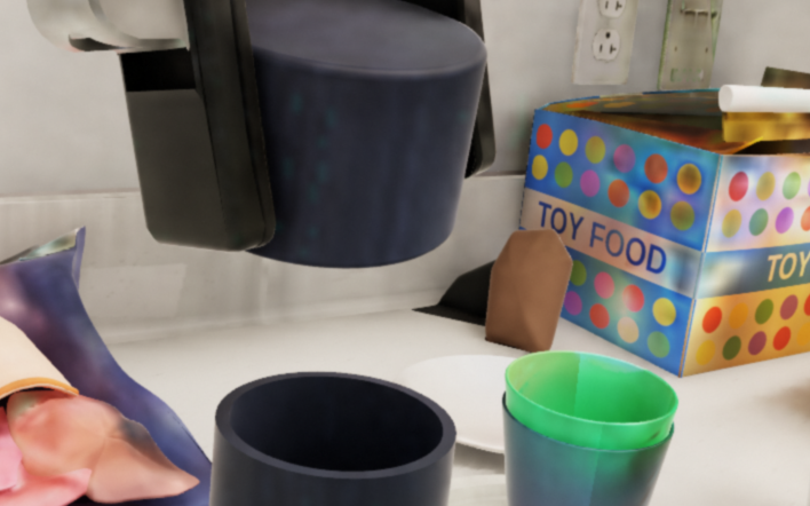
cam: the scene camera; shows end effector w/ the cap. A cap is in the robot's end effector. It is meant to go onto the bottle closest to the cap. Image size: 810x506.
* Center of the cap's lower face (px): (315,202)
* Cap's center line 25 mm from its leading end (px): (336,43)
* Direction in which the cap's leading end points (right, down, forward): [-0.15, 0.91, 0.38]
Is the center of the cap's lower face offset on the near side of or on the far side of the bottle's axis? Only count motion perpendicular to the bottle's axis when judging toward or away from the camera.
Far side
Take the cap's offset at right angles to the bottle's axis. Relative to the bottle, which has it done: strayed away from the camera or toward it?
away
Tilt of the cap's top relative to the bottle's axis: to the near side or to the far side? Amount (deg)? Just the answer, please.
Near side, 11 deg
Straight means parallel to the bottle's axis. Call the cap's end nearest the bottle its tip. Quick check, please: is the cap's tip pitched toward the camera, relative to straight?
No
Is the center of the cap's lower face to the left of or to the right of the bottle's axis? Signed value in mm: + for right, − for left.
-6
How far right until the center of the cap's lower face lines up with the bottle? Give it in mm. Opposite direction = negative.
+6
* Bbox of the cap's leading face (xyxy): [171, 147, 454, 271]
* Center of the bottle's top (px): (336,419)
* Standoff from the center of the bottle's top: 32 mm
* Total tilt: 11 deg
